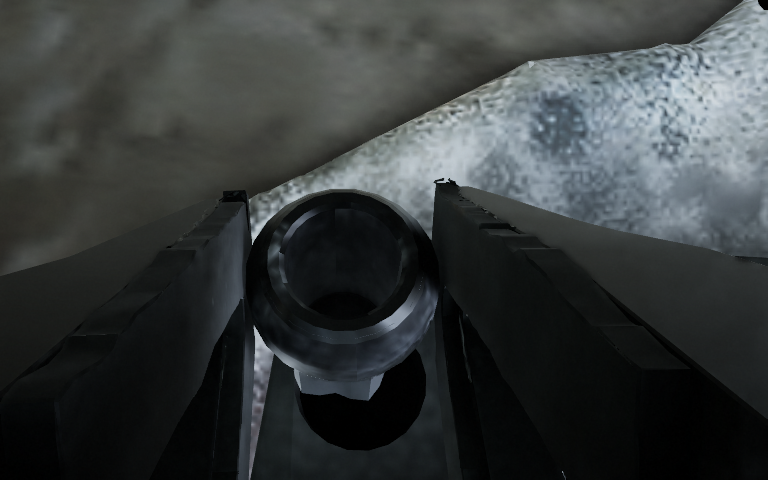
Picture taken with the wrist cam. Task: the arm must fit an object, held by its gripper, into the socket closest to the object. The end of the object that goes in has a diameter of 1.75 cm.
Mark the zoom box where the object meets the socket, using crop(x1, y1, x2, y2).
crop(190, 130, 540, 480)
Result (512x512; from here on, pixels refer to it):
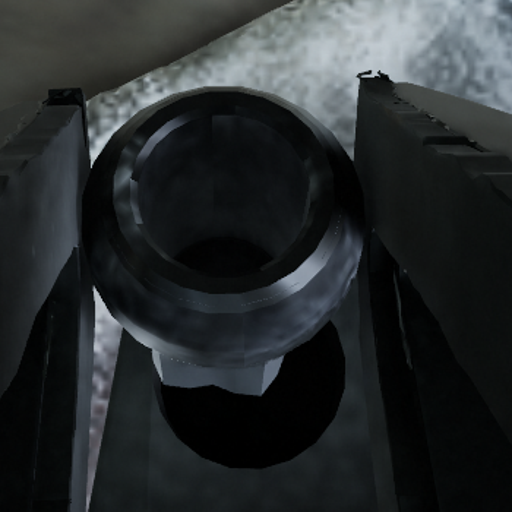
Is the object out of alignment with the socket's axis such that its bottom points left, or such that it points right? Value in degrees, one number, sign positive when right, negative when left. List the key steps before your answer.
Bottom at [222, 311]
20 mm back along its center line: [223, 231]
If it were straight, that would be at [221, 275]
The difference has a component of 2.2 px right
At about 12.94 px/mm, that's 2.2 / 12.94 = 0.2 mm
Its back end leans asin(0.2 / 20) = 1° that way, so its bottom points left
Final answer: -1
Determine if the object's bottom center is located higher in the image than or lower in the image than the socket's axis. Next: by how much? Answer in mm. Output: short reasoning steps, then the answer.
Bottom at [222, 311], socket at [249, 370]
Gap along the axis ≈ 6.5 mm
Pushed straight in, it lands at [223, 320]
Its miss has a component of 49.3 px up in the image
Scale that way ≈ 10.42 px/mm
Offset = 49.3 / 10.42 = 4.7 mm
Final answer: 4.7 mm higher
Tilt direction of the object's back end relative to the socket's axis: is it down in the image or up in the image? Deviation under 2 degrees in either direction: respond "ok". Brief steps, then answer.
Bottom at [222, 311]
20 mm back along its center line: [223, 231]
If it were straight, that would be at [221, 275]
The difference has a component of 44.5 px up in the image
At about 12.74 px/mm, that's 44.5 / 12.74 = 3.5 mm
Its back end leans asin(3.5 / 20) = 10° that way, so its bottom points down in the image
Final answer: up
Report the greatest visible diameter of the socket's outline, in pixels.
194
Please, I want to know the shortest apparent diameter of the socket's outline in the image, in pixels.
191
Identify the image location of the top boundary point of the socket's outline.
[249, 274]
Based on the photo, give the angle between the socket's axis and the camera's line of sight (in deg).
5
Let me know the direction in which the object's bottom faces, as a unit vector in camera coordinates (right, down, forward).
[-0.05, 0.42, 0.91]
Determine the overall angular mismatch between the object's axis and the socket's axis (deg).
10
